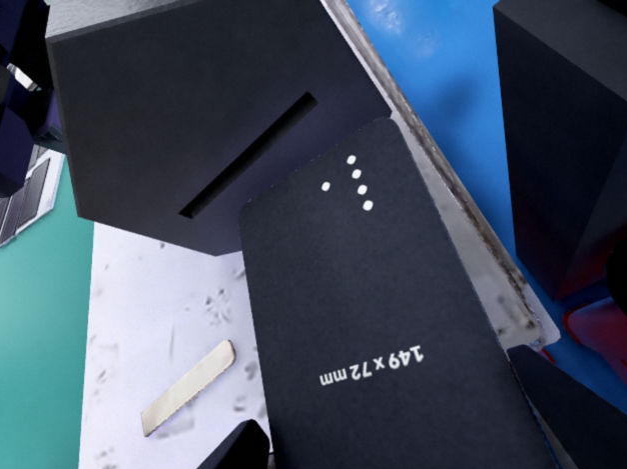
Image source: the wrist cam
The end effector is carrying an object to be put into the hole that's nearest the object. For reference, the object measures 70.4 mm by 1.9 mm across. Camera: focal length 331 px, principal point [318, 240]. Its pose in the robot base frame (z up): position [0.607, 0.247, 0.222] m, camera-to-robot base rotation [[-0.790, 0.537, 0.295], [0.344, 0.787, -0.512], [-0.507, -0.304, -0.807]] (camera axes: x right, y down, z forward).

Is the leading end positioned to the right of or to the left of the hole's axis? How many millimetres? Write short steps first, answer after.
Leading end at [304, 166], hole at [243, 162]
Gap along the axis ≈ 18.9 mm
Pushed straight in, it lands at [289, 134]
Its miss has a component of 53.5 px right
Scale that way ≈ 2.5 px/mm
Offset = 53.5 / 2.5 = 21.4 mm
Final answer: Right, 21.4 mm
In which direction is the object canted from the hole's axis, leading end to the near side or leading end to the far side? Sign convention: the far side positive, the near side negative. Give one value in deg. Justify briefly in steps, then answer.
If it were straight, the object would be seen about 47° from end-on
It's seen about 52° from end-on
Its rear end leans 52 - 47 = 5° to the far side, so its leading end points to the near side
Final answer: -5
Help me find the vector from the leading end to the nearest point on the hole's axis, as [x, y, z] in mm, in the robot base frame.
[21.7, 0.0, 3.7]
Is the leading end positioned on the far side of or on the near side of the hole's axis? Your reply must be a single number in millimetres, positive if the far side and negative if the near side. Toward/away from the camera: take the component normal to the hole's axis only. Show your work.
Leading end at [304, 166], hole at [243, 162]
Gap along the axis ≈ 18.9 mm
Pushed straight in, it lands at [289, 134]
Its miss has a component of 9.8 px to the near side
Scale that way ≈ 1.96 px/mm
Offset = 9.8 / 1.96 = 5.0 mm
Final answer: -5.0
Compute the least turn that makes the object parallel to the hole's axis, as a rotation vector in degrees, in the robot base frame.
[2, 0, 9]
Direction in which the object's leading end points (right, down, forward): [-0.24, -0.87, 0.43]
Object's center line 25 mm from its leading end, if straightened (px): [329, 217]
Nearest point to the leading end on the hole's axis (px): [254, 196]
